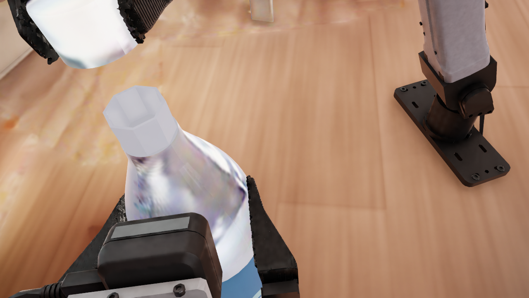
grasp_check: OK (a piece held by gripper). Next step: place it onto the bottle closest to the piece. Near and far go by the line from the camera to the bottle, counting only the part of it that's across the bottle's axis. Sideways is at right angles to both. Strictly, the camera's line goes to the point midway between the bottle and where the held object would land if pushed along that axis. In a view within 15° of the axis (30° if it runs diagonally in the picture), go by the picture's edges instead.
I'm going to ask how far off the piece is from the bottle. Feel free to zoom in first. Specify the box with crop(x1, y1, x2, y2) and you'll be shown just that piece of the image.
crop(10, 0, 210, 200)
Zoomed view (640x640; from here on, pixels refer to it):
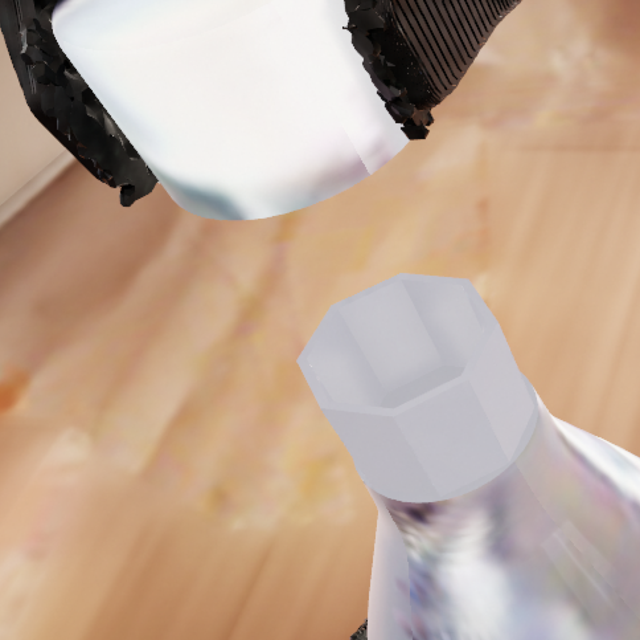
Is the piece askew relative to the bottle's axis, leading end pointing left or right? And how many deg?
right, 3°
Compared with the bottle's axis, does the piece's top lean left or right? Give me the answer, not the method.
left
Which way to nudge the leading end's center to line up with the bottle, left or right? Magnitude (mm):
left, 1 mm
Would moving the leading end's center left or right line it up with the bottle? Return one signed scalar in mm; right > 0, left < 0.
-1
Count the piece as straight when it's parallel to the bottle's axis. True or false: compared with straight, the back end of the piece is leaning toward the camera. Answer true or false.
false
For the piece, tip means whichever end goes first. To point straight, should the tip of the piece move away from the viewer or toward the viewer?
away
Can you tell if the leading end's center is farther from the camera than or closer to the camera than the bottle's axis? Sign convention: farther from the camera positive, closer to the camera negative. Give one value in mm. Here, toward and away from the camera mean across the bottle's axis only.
3
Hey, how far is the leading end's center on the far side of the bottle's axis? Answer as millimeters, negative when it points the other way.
3
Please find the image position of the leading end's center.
(301, 135)
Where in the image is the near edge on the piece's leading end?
(337, 204)
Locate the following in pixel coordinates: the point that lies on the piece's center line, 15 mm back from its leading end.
(237, 28)
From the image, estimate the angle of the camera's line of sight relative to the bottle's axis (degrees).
49°
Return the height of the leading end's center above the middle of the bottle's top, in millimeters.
34 mm
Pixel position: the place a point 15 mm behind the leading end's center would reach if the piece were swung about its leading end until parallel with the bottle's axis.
(246, 28)
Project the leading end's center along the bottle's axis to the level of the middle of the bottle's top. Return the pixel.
(400, 325)
